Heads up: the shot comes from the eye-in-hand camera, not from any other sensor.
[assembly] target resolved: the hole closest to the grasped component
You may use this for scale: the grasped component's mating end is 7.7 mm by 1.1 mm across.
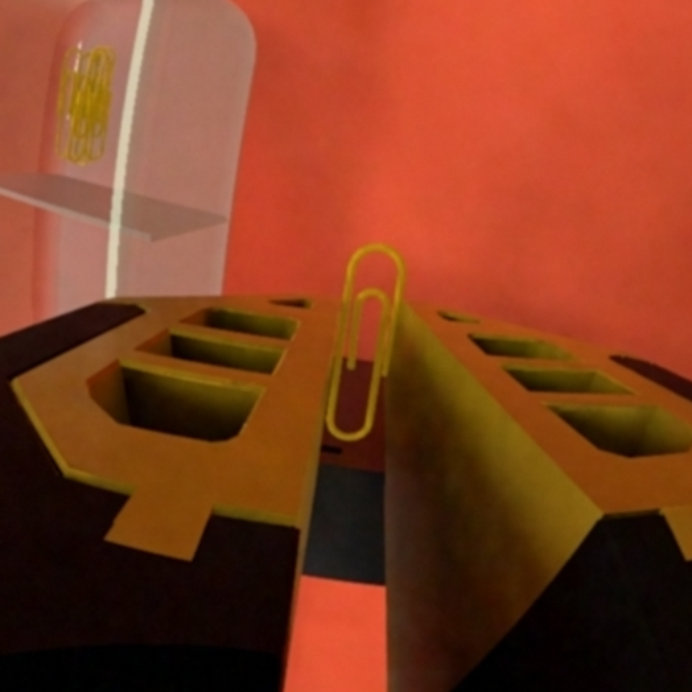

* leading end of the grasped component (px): [346, 439]
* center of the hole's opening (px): [317, 447]
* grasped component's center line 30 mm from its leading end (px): [370, 274]
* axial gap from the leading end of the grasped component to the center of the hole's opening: 2.6 mm
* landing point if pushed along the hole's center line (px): [344, 452]
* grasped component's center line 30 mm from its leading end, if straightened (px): [375, 273]
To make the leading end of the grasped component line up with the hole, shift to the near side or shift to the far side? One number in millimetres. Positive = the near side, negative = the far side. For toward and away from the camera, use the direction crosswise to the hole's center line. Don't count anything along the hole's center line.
-0.2
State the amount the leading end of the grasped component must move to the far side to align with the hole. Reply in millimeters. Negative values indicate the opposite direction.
0.2
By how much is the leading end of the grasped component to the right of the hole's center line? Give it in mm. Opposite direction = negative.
4.7
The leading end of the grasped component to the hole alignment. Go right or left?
left
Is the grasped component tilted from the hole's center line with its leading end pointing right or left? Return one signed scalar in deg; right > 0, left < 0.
1
